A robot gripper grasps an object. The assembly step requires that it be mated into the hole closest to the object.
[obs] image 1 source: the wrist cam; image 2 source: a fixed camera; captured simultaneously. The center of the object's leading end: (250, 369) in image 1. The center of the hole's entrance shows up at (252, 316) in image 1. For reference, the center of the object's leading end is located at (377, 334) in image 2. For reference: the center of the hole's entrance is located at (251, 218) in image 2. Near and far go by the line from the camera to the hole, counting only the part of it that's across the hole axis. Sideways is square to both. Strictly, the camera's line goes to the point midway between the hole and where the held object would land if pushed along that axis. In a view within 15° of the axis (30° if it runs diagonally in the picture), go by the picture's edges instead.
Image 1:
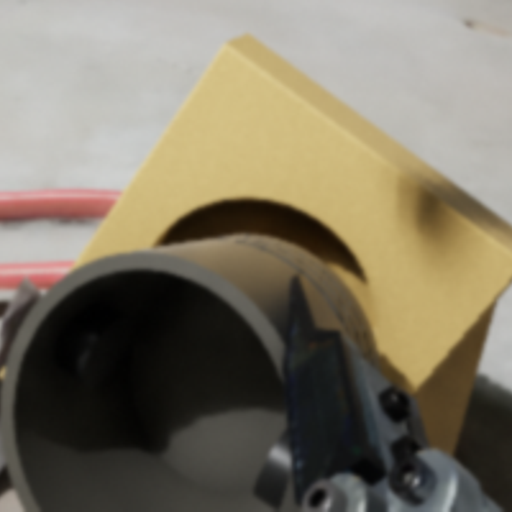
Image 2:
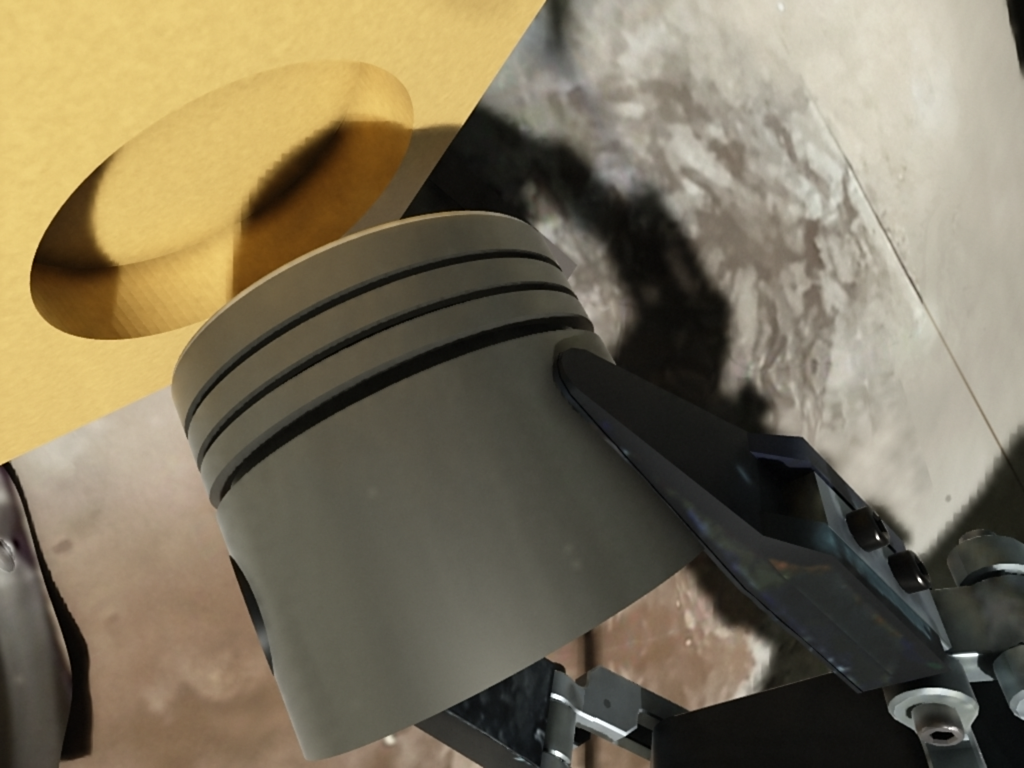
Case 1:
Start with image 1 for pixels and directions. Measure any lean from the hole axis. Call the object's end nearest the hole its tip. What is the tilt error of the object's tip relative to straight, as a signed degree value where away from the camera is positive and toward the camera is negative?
+7°
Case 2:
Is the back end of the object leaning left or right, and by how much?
Left, 15°
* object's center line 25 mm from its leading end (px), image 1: (204, 394)
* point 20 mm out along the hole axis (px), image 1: (236, 349)
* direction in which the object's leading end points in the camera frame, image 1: [0.35, 0.03, 0.94]
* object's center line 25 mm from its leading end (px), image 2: (442, 473)
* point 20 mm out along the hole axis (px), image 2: (328, 320)
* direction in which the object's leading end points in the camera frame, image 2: [-0.45, -0.86, 0.24]
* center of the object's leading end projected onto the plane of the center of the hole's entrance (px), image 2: (279, 206)
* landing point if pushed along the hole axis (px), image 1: (270, 324)
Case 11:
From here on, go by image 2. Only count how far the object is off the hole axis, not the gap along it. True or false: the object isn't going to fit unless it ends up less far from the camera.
True
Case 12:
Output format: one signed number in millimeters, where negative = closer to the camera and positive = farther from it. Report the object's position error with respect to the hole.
2
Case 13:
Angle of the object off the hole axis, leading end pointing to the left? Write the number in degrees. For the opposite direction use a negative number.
-11
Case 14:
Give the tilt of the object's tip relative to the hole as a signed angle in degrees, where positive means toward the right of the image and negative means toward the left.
+11°
